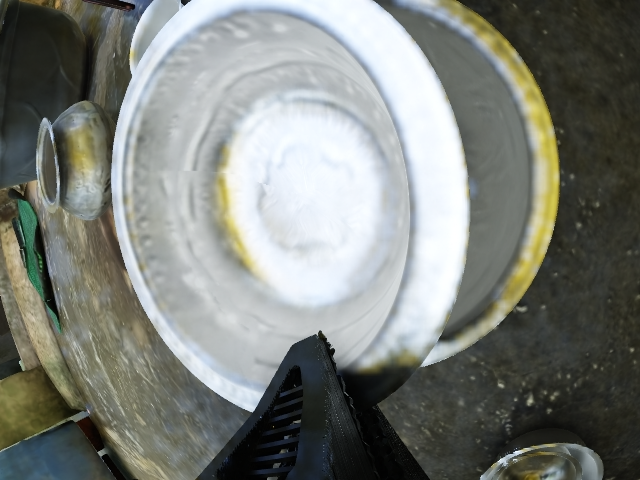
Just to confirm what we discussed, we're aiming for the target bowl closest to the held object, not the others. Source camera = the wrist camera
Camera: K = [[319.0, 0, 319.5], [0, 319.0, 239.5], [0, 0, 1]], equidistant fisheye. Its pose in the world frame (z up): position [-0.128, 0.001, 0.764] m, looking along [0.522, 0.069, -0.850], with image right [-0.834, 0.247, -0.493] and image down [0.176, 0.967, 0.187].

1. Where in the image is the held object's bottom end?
(304, 195)
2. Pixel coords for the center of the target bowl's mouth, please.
(331, 176)
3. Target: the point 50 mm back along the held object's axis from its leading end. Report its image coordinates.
(233, 205)
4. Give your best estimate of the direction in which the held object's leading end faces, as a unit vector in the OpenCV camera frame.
[0.51, -0.18, 0.84]
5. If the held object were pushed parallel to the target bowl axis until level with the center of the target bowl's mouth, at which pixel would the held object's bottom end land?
(312, 194)
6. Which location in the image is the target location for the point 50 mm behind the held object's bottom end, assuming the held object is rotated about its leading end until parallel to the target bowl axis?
(235, 205)
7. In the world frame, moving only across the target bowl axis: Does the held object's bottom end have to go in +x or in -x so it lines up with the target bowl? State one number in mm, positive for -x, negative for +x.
13.7
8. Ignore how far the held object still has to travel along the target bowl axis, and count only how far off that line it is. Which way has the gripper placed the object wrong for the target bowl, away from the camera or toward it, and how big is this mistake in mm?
Away from the camera, 12.3 mm.
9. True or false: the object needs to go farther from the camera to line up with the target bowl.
False
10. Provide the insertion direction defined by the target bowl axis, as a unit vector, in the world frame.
[0.00, 0.00, -1.00]
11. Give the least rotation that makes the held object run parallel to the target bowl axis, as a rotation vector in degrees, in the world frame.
[0, -1, 0]
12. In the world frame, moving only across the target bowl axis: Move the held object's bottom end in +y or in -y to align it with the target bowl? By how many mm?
-y, 6.1 mm
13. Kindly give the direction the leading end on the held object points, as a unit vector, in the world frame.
[-0.02, 0.01, -1.00]
